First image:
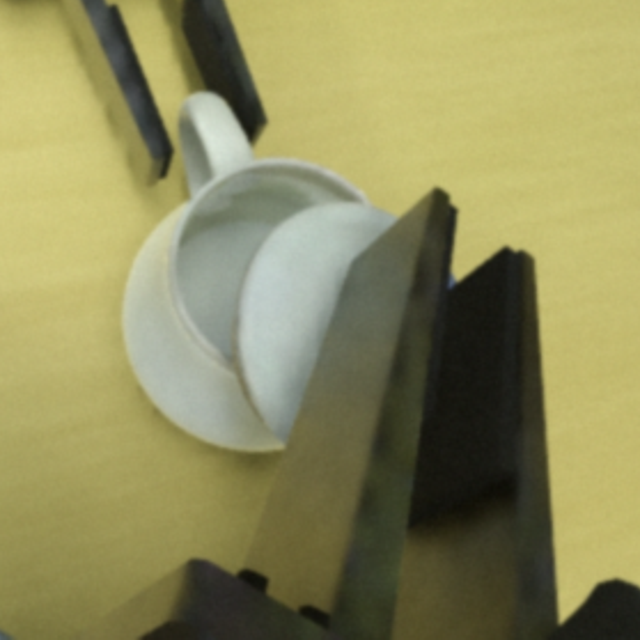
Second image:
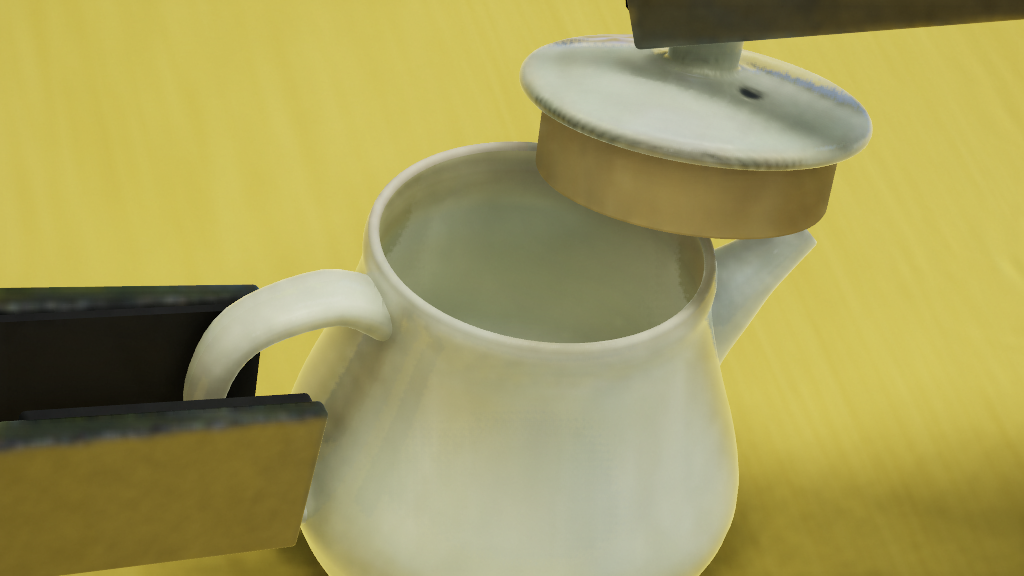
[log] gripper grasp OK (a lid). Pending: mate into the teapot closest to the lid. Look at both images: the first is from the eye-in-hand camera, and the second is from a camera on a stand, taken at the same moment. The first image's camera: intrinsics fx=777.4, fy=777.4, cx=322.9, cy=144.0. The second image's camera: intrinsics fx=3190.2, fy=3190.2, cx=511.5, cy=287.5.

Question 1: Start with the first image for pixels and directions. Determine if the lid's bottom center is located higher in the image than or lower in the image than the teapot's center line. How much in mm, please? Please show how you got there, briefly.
Bottom at (329, 343), teapot at (286, 261)
Gap along the axis ≈ 9.0 mm
Pushed straight in, it lands at (321, 350)
Its miss has a component of 86.8 px down in the image
Scale that way ≈ 3.76 px/mm
Offset = 86.8 / 3.76 = 23.1 mm
Answer: lower, 23.1 mm
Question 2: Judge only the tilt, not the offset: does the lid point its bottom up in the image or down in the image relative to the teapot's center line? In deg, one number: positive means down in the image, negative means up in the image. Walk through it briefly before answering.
Bottom at (329, 343)
10 mm back along its center line: (349, 336)
If it were straight, that would be at (339, 334)
The difference has a component of 0.9 px down in the image
At about 4.25 px/mm, that's 0.9 / 4.25 = 0.2 mm
Its upper end leans asin(0.2 / 10) = 1° that way, so its bottom points up in the image
Answer: -1
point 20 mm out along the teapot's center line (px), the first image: (301, 237)
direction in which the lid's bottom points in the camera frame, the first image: [-0.46, 0.38, 0.80]
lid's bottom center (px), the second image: (680, 184)
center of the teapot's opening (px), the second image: (543, 239)
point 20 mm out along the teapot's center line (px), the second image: (557, 146)
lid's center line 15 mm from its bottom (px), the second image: (694, 104)
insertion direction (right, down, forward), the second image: [-0.12, 0.80, 0.59]
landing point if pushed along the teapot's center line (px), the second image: (673, 225)
